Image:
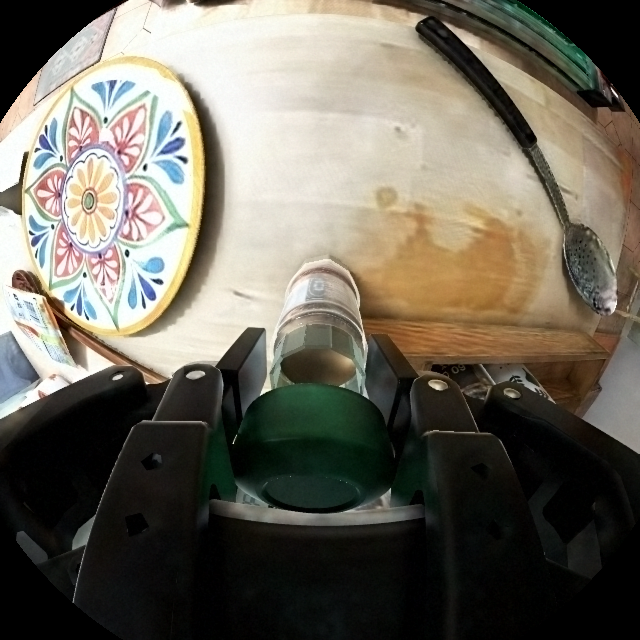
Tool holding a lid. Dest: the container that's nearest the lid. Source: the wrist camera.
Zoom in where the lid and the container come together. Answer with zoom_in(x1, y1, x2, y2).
zoom_in(200, 210, 510, 520)
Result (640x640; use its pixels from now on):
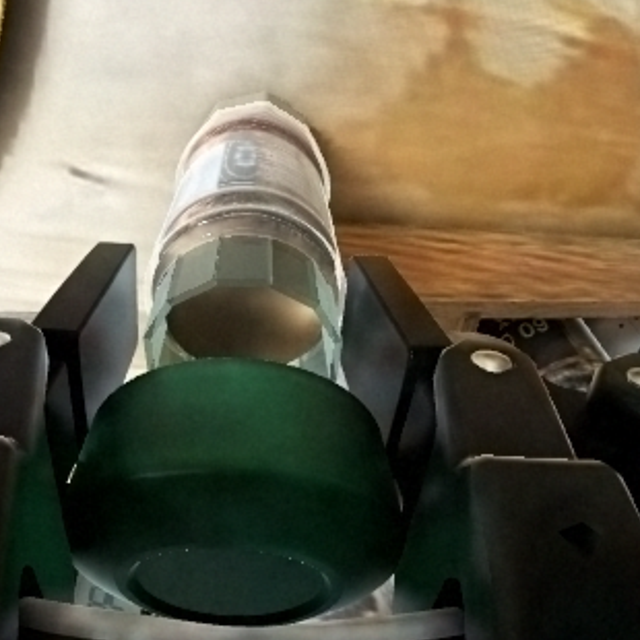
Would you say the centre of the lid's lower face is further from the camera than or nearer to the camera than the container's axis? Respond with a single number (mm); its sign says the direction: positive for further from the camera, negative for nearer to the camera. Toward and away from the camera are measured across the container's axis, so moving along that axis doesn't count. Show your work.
Leading end at [235, 463], container at [242, 360]
Gap along the axis ≈ 24.3 mm
Pushed straight on, it lands at [241, 349]
Its miss has a component of 11.6 px nearer to the camera
Scale that way ≈ 4.38 px/mm
Offset = 11.6 / 4.38 = 2.6 mm
So: -2.6
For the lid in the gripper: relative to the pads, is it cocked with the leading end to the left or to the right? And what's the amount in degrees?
Right, 1°
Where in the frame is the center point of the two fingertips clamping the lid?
[240, 297]
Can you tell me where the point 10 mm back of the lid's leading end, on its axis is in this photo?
[232, 525]
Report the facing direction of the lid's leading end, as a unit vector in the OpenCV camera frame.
[0.02, -0.46, 0.89]
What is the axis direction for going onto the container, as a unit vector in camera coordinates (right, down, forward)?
[0.02, -0.46, 0.89]
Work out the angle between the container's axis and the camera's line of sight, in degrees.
42°
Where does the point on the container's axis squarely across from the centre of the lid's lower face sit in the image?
[237, 474]
